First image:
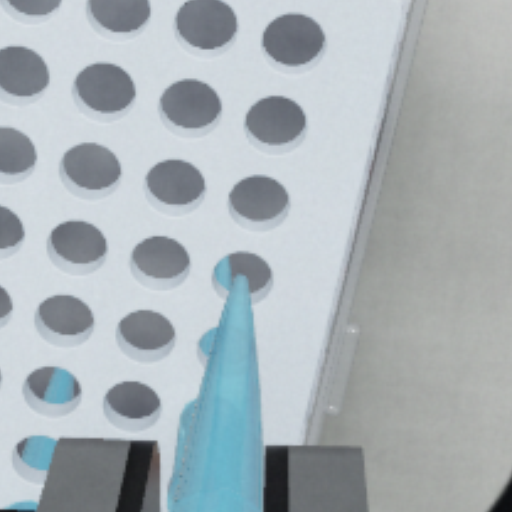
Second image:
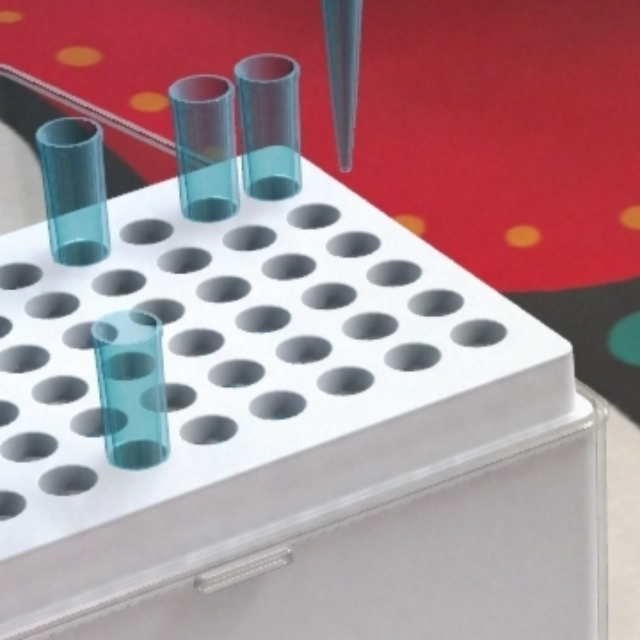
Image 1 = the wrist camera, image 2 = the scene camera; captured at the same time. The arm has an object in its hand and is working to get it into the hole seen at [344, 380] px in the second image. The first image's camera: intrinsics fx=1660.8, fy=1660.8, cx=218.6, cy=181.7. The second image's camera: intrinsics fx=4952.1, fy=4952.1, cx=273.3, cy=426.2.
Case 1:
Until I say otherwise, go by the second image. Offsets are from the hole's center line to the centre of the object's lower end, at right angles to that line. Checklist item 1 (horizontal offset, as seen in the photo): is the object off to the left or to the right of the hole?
Right
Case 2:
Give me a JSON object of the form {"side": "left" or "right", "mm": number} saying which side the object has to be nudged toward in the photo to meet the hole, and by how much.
{"side": "left", "mm": 2}
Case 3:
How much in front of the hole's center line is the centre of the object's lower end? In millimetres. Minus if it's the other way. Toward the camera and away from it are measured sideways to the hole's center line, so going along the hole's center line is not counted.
-4
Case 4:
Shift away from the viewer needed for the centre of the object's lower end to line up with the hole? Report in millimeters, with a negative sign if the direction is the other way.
-4
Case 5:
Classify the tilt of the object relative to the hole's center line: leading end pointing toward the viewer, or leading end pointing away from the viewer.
Toward
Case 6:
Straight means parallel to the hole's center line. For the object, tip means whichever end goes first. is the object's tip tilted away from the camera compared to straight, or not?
no
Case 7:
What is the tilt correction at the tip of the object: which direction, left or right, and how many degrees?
Right, 2°
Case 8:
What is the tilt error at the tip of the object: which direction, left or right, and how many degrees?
Left, 2°
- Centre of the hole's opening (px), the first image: (258, 205)
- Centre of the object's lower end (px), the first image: (240, 280)
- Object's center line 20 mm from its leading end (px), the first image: (233, 360)
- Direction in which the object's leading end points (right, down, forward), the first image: [0.05, -0.32, 0.95]
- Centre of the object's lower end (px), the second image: (345, 169)
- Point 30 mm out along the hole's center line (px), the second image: (331, 179)
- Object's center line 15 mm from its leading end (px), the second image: (343, 63)
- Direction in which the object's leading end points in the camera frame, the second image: [0.03, 0.89, 0.46]
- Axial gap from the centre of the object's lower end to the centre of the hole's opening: 29 mm
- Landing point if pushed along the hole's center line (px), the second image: (357, 366)
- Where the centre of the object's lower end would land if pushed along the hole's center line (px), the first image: (247, 176)
